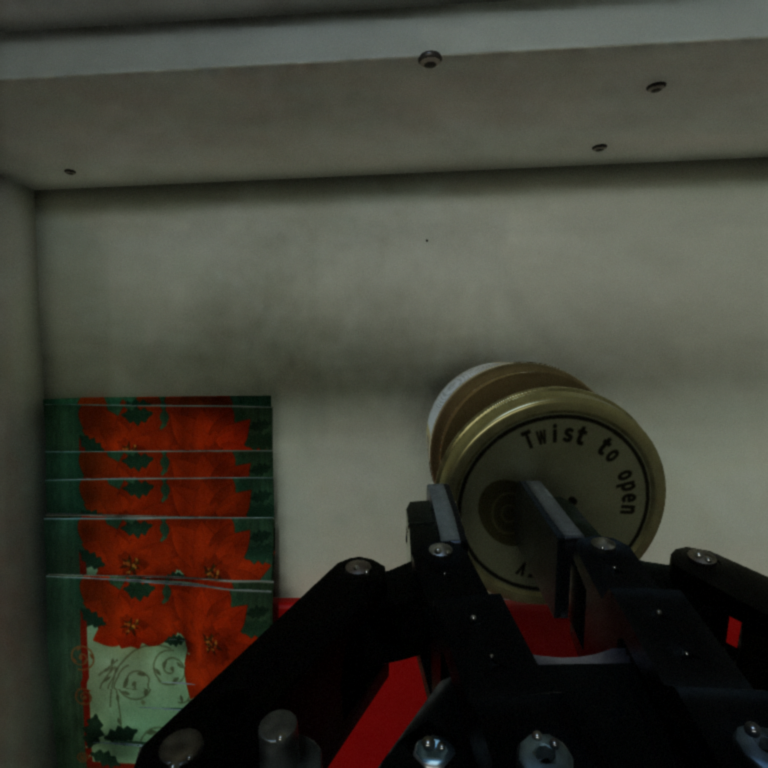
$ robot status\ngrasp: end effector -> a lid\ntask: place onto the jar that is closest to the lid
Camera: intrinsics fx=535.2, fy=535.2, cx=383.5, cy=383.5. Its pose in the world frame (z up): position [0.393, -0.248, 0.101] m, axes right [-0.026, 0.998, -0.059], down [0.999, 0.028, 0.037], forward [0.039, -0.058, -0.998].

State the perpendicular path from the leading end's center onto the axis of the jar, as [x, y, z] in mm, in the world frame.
[-6.5, -0.1, 0.0]
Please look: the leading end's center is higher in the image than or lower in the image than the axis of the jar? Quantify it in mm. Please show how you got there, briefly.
Leading end at x=544, y=494, jar at x=533, y=464
Gap along the axis ≈ 18.0 mm
Pushed straight on, it lands at x=532, y=482
Its miss has a component of 17.8 px toward the bottom of the picture
Scale that way ≈ 2.76 px/mm
Offset = 17.8 / 2.76 = 6.4 mm
So: 6.4 mm lower
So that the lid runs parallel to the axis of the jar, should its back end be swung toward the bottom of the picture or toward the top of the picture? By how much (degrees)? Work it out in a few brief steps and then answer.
Leading end at x=544, y=494
10 mm back along its center line: x=555, y=508
If it were straight, that would be at x=552, y=502
The difference has a component of 6.9 px toward the bottom of the picture
At about 3.22 px/mm, that's 6.9 / 3.22 = 2.1 mm
Its back end leans asin(2.1 / 10) = 12° that way, so its leading end points toward the top of the picture
So: 12 deg up
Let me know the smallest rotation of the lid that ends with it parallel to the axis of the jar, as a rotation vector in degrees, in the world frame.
[6, -12, 0]
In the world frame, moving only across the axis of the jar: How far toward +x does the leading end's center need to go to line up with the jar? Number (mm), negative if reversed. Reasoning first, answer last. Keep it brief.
Move to the right ≈ 0.1 mm, along [-0.03, 1.00, 0.00]
Move toward the bottom of the picture ≈ -6.5 mm, along [1.00, 0.03, 0.00]
x: 0.1 × -0.03 + -6.5 × 1.0 = -6.5 mm
So: -6.5
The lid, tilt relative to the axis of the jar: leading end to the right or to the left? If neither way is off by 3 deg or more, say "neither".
left
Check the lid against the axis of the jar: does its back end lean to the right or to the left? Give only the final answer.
right
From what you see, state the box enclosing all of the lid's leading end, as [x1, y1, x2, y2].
[433, 385, 654, 591]
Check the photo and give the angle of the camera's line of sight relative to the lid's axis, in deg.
32
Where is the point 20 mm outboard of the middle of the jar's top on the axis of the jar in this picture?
x=546, y=475
